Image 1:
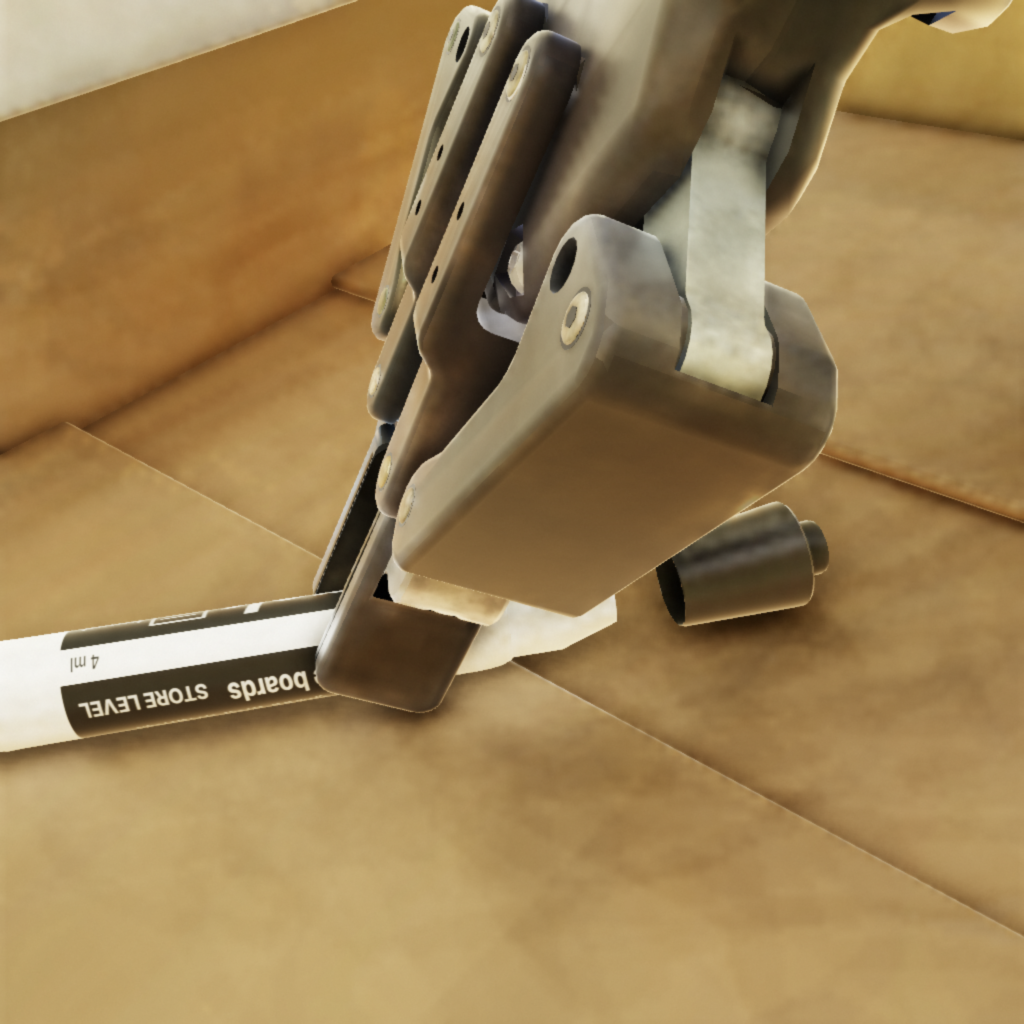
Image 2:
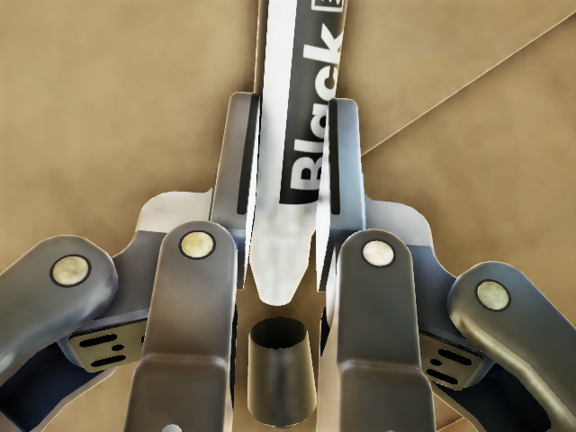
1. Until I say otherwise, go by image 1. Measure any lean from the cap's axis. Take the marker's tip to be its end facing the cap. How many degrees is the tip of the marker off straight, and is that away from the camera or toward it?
5°, toward the camera
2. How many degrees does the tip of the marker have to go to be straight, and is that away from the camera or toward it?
5°, away from the camera
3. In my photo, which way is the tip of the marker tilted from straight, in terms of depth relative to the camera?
Toward the camera
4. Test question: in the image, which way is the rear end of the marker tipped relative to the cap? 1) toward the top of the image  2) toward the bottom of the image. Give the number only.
1
